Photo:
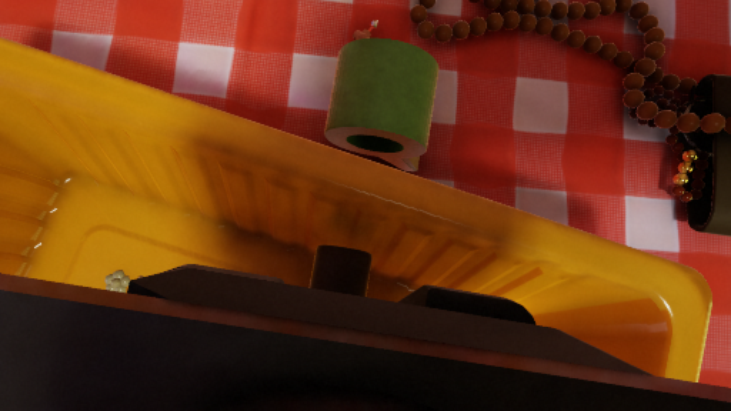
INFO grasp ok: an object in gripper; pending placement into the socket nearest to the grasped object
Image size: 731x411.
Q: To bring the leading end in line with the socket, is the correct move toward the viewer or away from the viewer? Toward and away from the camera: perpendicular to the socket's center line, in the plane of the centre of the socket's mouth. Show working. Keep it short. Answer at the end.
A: Leading end at [344, 248], socket at [374, 144]
Gap along the axis ≈ 38.6 mm
Pushed straight in, it lands at [363, 137]
Its miss has a component of 4.5 px toward the viewer
Scale that way ≈ 0.76 px/mm
Offset = 4.5 / 0.76 = 5.9 mm
Final answer: away
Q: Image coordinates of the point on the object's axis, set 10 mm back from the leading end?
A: [339, 278]
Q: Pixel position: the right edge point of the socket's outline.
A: [403, 149]
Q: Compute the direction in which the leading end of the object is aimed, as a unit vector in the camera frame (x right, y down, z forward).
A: [0.16, -0.97, 0.17]
